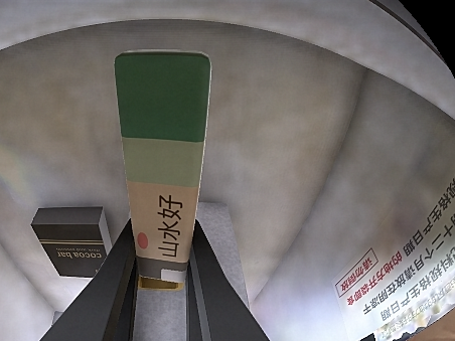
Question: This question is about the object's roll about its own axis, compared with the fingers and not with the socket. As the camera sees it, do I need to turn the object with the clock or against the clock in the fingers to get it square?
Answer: against

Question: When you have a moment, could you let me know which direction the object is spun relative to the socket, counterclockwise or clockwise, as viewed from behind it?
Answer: Clockwise

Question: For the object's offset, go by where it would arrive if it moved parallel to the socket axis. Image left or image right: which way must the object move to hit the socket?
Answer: Image left

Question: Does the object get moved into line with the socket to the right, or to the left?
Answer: left

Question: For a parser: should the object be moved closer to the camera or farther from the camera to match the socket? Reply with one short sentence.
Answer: It should be moved farther from the camera.

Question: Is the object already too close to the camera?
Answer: Yes
